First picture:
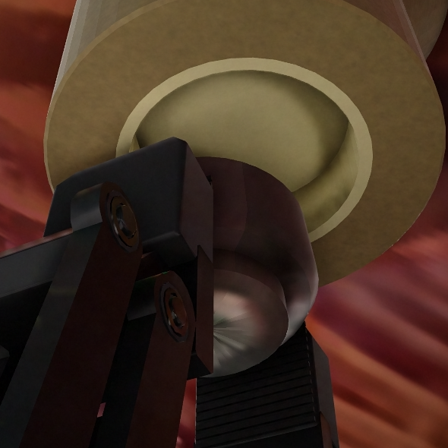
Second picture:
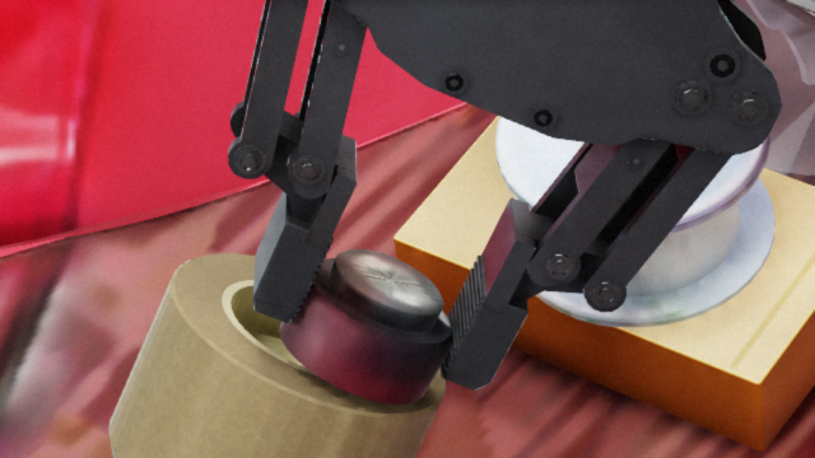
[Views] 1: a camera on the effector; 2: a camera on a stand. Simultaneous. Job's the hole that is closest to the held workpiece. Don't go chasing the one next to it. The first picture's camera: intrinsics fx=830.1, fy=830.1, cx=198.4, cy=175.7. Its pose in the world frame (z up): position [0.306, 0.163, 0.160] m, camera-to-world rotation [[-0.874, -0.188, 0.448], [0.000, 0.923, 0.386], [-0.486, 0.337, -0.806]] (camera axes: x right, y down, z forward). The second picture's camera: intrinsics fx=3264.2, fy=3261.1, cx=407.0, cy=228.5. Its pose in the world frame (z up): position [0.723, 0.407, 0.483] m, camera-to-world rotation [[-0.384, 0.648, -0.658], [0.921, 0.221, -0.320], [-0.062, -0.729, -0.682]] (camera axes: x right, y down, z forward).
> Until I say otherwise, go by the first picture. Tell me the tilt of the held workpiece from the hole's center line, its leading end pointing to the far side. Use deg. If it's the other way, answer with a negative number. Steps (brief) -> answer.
Leading end at (204, 234)
10 mm back along its center line: (204, 287)
If it were straight, that would be at (204, 286)
The difference has a component of 0.9 px to the far side
At about 5.19 px/mm, that's 0.9 / 5.19 = 0.2 mm
Its back end leans asin(0.2 / 10) = 1° that way, so its leading end points to the near side
=> -1
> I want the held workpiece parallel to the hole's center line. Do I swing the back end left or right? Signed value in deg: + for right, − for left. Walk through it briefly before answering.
Leading end at (204, 234)
10 mm back along its center line: (204, 287)
If it were straight, that would be at (204, 286)
The difference has a component of 0.5 px right
At about 7.54 px/mm, that's 0.5 / 7.54 = 0.1 mm
Its back end leans asin(0.1 / 10) = 1° that way, so its leading end points left
=> -1
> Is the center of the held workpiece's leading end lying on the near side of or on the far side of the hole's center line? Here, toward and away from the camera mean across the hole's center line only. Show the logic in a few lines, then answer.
The first picture: leading end at (204, 234), hole at (243, 168)
The second picture: leading end at (352, 358), hole at (310, 331)
Let g be the gap along the axis, d the offset away from the first picture's camera, and s the offset to the right in the first picture
s ≈ -5.7 mm
In the first picture it looks 9.1 mm out along the axis: 0.63 g + 0.78 d + 0.03 s = 9.1
In the second picture it looks -1.4 mm out along the axis: 0.92 g - 0.09 d + 0.39 s = -1.4
Solving: g = 1.9 mm, d = 10.3 mm
=> far side
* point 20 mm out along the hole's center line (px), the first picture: (249, 275)
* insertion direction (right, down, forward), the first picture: [0.01, -0.63, 0.77]
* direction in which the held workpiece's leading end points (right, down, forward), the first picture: [0.00, -0.65, 0.76]
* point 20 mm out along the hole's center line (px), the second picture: (352, 238)
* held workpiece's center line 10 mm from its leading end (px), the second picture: (375, 312)
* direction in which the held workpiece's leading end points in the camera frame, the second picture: [-0.41, 0.84, 0.36]
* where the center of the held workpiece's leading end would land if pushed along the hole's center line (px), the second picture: (348, 367)
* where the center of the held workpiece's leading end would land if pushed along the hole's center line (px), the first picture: (204, 225)
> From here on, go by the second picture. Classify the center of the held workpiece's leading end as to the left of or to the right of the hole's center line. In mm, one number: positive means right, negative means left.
9.0
